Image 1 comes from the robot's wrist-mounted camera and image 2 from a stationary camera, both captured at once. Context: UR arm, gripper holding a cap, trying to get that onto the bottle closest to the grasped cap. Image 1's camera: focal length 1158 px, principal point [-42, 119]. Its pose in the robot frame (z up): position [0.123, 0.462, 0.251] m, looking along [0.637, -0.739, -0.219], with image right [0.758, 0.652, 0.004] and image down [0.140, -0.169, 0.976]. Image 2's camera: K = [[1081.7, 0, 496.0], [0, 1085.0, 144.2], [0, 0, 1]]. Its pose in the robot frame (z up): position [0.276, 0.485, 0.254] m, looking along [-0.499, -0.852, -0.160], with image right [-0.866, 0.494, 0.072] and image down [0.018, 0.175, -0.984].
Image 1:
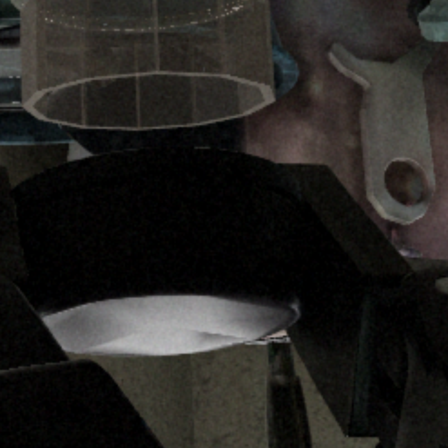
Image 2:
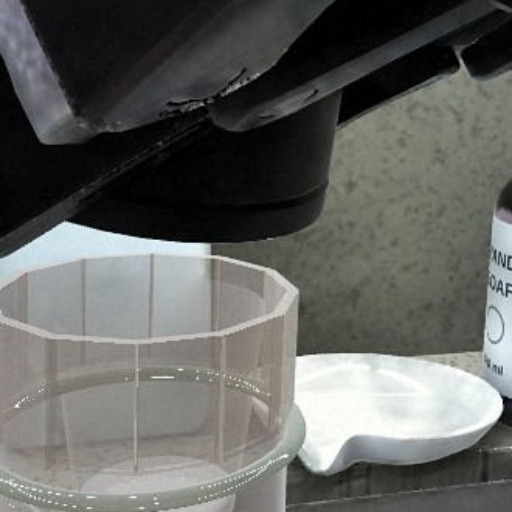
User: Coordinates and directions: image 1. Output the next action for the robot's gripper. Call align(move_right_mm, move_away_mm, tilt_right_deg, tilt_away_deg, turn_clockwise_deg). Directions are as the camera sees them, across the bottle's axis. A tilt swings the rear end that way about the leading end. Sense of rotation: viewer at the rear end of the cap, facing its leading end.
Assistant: align(0.6, -0.1, -3, 11, 0)
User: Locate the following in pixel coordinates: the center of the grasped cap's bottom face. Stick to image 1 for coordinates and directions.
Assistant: [147, 202]
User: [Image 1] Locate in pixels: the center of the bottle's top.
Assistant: [147, 103]
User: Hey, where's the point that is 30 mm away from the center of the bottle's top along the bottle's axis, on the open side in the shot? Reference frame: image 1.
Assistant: [156, 317]
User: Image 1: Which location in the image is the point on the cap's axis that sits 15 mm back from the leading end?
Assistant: [157, 307]
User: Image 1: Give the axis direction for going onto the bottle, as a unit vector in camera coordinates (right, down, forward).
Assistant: [0.00, -0.98, 0.22]
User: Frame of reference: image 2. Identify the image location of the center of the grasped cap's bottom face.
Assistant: [149, 173]
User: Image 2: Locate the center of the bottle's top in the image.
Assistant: [145, 291]
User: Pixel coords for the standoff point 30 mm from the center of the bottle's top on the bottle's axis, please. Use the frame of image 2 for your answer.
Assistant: [151, 37]
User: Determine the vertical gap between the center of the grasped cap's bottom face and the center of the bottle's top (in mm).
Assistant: 14.1 mm
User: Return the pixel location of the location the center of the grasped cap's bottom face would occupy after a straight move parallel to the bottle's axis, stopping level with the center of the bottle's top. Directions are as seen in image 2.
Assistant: [147, 290]
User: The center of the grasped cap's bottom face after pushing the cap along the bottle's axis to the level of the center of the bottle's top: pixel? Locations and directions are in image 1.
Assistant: [143, 104]
